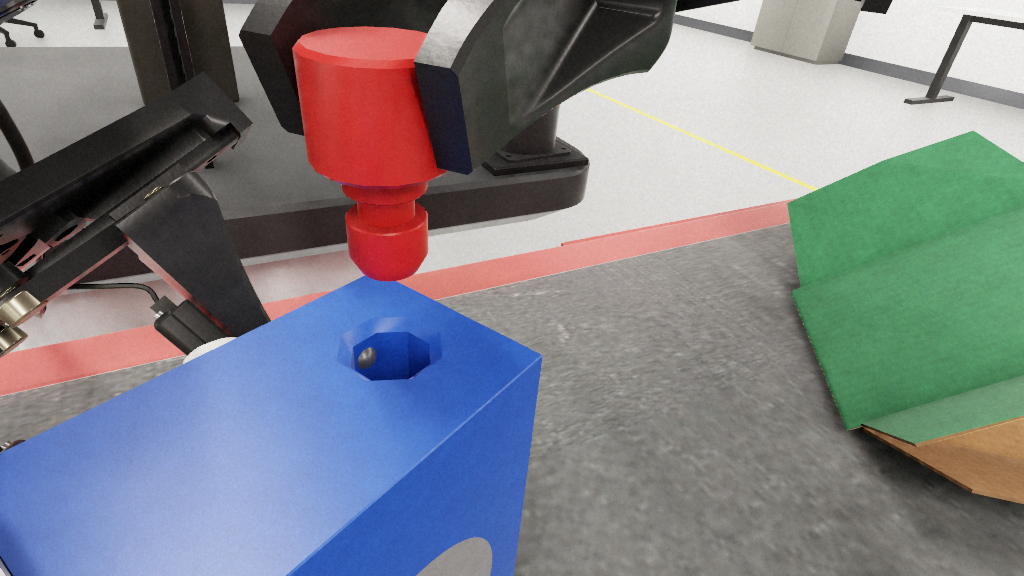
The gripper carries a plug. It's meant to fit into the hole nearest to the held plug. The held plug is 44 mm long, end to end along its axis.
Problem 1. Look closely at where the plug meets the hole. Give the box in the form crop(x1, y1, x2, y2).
crop(100, 0, 650, 550)
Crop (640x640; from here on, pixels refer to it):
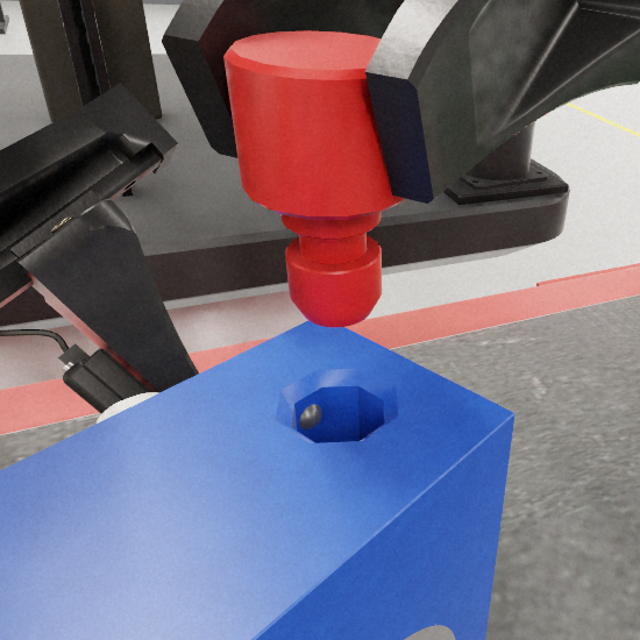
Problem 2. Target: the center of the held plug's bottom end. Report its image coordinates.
(337, 309)
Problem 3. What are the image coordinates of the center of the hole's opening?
(338, 403)
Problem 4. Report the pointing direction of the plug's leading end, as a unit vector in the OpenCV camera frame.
[-0.07, 0.82, 0.57]
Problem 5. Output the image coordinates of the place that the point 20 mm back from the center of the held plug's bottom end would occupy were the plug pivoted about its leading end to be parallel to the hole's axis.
(333, 204)
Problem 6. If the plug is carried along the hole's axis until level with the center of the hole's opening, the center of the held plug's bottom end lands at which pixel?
(340, 387)
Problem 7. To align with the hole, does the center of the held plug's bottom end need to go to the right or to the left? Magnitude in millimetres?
0.6 mm left
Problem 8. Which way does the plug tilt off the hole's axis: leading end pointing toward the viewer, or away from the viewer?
away
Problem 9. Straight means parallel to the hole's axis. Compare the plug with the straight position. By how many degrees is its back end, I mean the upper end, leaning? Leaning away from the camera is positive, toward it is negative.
-2°
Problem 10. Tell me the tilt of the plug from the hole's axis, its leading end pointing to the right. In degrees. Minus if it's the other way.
1
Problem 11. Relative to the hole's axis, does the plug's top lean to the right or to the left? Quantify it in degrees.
1 degree left
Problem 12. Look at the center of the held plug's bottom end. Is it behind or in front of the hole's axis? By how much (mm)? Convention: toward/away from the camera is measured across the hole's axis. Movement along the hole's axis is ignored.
4.8 mm behind
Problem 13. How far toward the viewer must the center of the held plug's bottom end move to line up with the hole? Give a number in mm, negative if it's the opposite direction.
4.8
